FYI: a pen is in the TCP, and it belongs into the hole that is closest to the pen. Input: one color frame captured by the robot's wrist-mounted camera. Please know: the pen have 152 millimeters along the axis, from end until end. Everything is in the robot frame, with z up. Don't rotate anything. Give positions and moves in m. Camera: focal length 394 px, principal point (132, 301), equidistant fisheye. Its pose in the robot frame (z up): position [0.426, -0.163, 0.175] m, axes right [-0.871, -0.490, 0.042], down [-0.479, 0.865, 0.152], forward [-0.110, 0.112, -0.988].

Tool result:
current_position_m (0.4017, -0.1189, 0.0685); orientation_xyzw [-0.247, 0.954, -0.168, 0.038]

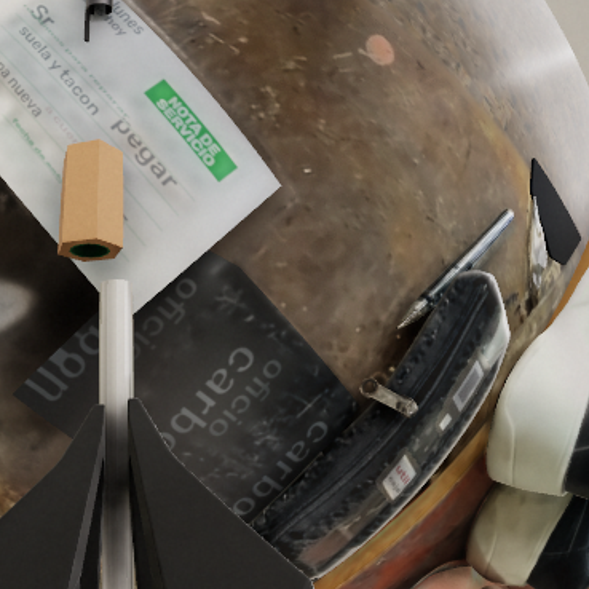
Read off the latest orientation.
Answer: [-0.247, 0.954, -0.168, 0.038]
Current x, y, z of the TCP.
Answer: (0.4017, -0.1189, 0.0685)
